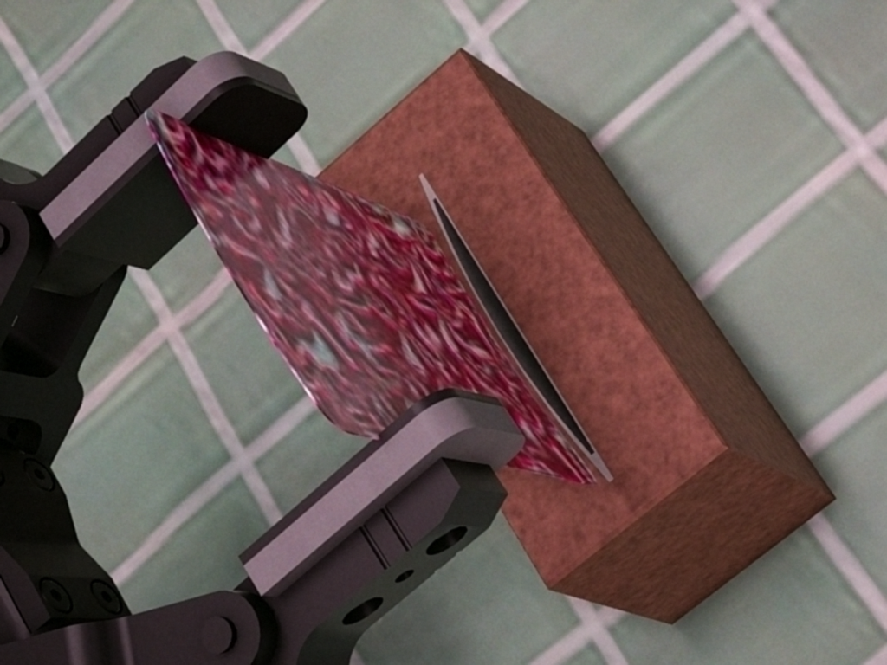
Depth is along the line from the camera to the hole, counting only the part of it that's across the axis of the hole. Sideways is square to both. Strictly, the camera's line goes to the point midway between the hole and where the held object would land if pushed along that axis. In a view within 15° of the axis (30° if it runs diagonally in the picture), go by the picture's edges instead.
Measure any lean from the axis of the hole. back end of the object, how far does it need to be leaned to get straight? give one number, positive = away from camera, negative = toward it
+5°
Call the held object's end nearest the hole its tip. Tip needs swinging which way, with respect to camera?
Toward the camera.
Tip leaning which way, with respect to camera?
Away from the camera.
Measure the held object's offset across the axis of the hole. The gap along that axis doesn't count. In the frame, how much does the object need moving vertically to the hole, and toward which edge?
4.1 mm, toward the top edge
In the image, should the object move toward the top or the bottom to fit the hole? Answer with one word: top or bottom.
top
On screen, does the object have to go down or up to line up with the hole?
Up
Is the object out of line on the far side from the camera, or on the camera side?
On the camera side, 7.1 mm.
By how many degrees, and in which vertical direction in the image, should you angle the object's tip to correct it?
3° down
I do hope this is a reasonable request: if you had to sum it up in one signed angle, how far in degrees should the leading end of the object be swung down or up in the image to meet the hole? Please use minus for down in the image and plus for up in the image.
-3°
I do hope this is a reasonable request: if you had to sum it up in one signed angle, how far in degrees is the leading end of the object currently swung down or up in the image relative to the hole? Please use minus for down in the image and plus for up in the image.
+3°
